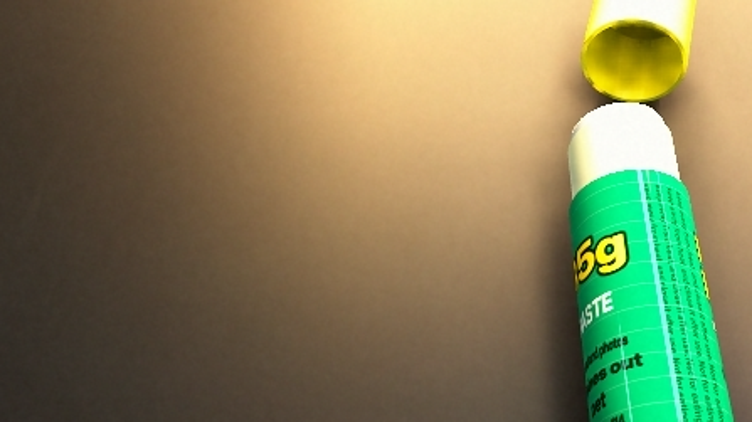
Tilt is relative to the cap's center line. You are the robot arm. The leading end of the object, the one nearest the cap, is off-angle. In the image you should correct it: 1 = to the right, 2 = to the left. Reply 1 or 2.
1

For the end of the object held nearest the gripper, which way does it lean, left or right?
right
